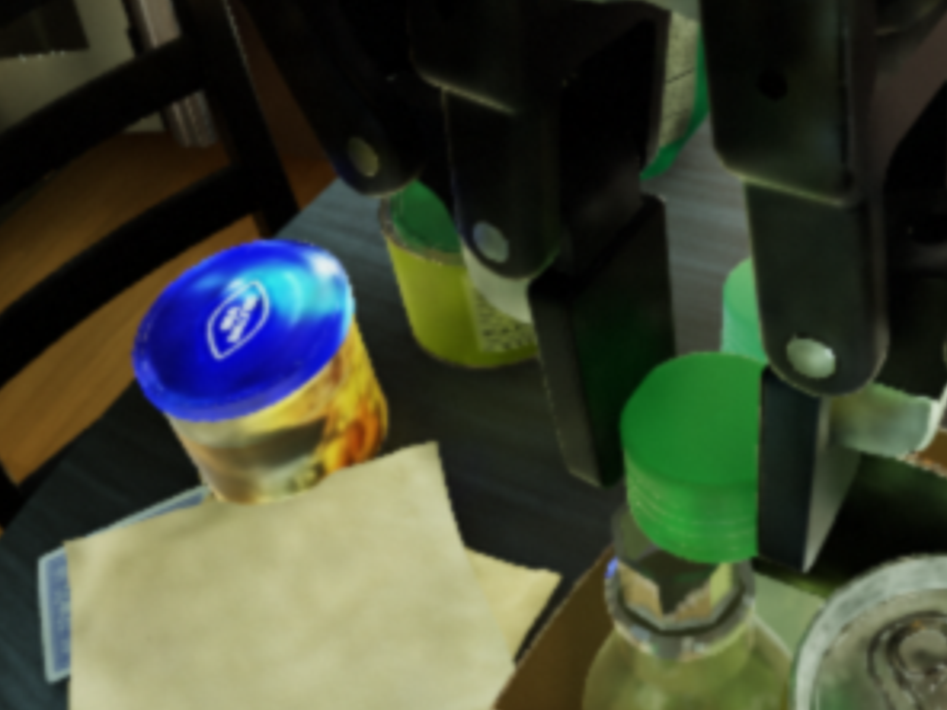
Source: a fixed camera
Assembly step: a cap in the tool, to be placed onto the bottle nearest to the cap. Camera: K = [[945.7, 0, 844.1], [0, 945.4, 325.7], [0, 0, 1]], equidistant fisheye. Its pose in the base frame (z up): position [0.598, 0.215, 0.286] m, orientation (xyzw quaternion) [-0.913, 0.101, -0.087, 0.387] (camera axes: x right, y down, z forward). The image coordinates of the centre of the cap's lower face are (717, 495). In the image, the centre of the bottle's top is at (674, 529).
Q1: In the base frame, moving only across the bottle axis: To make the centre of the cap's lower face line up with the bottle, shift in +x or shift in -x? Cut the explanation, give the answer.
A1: -x

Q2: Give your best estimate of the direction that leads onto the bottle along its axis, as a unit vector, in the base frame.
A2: [0.00, 0.00, -1.00]

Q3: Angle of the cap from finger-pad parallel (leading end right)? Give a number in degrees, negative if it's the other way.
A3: 0

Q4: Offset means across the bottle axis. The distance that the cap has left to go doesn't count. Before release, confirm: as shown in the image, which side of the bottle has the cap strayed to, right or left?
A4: Right

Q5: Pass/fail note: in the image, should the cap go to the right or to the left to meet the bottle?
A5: To the left

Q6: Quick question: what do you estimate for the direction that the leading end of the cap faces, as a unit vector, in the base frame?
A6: [0.00, -0.01, -1.00]

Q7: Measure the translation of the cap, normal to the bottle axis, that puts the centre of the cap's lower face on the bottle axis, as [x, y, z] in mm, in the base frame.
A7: [-6.8, 1.7, 0.0]
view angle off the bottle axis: 34°
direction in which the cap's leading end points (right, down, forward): [-0.08, 0.73, 0.68]
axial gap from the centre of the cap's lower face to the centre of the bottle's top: 9.7 mm
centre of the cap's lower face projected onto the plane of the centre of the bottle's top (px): (718, 532)
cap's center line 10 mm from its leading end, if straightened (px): (716, 453)
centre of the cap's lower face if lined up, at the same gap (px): (670, 492)
